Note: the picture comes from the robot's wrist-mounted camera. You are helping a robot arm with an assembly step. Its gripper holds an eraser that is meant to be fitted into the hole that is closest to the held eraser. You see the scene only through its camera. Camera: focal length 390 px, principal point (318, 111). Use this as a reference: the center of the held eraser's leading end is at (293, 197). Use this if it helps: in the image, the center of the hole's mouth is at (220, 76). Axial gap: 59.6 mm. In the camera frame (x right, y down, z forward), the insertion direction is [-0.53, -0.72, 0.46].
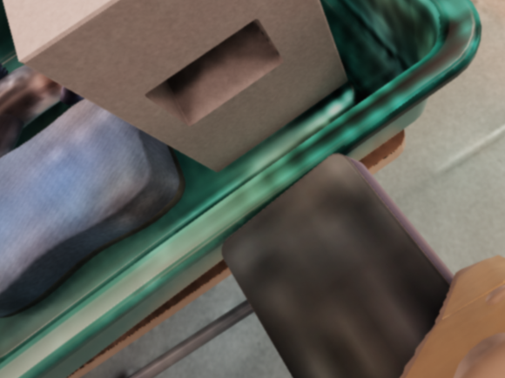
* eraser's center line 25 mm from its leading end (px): (336, 260)
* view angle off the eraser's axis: 78.3 degrees
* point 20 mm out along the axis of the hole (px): (242, 111)
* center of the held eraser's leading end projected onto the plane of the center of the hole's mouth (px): (221, 80)
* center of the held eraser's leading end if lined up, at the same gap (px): (292, 195)

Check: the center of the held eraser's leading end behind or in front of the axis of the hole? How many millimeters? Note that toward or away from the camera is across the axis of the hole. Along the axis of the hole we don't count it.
3 mm behind

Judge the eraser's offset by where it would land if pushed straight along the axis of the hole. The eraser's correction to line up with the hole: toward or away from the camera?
Toward

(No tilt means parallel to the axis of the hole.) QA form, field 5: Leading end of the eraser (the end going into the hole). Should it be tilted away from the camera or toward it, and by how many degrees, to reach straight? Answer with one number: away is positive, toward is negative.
7.3°

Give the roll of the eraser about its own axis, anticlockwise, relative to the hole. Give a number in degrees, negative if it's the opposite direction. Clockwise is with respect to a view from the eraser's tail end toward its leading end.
+9.2
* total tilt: 7.9 degrees
